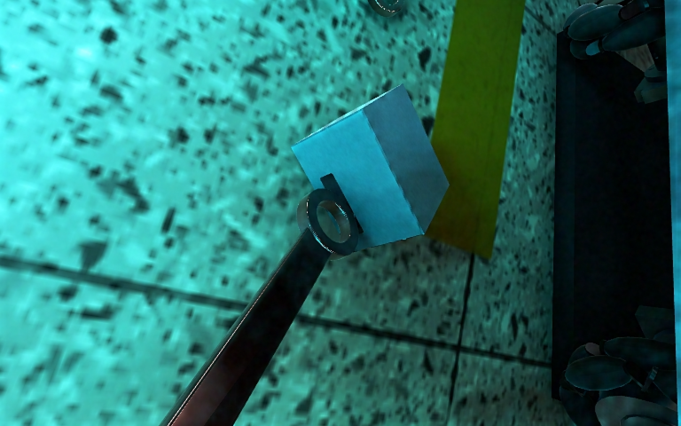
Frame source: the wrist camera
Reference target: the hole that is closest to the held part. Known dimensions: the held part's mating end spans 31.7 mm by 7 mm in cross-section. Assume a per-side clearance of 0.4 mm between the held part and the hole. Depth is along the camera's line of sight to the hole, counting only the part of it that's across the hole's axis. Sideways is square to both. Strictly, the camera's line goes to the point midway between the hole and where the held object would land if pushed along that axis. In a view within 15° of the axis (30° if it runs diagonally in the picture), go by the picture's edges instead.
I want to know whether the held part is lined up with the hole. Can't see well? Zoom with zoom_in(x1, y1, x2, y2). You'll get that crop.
zoom_in(130, 120, 410, 400)
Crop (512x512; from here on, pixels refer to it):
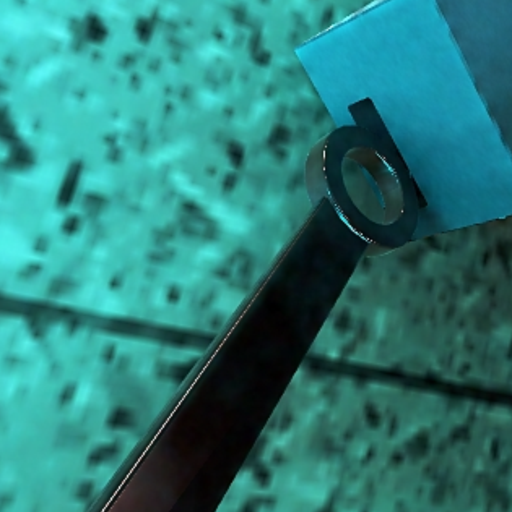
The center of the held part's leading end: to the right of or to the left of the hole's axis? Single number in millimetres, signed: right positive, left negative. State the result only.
-0.3
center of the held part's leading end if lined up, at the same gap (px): (386, 158)
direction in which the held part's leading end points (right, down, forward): [0.33, -0.52, 0.79]
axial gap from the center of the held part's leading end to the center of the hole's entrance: 1.0 mm
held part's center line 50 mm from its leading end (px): (303, 283)
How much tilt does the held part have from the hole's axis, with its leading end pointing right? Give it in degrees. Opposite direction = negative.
-7
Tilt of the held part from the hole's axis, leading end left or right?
left
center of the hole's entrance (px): (388, 156)
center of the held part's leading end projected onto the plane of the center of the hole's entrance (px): (387, 154)
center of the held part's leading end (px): (386, 156)
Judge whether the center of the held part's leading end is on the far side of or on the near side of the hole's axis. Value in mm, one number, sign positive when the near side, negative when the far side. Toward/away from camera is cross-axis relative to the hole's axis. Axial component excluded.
0.3
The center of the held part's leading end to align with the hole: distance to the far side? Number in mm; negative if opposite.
0.3
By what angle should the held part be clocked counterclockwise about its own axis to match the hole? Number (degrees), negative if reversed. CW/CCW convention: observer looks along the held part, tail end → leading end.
-9
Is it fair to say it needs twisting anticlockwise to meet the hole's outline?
No
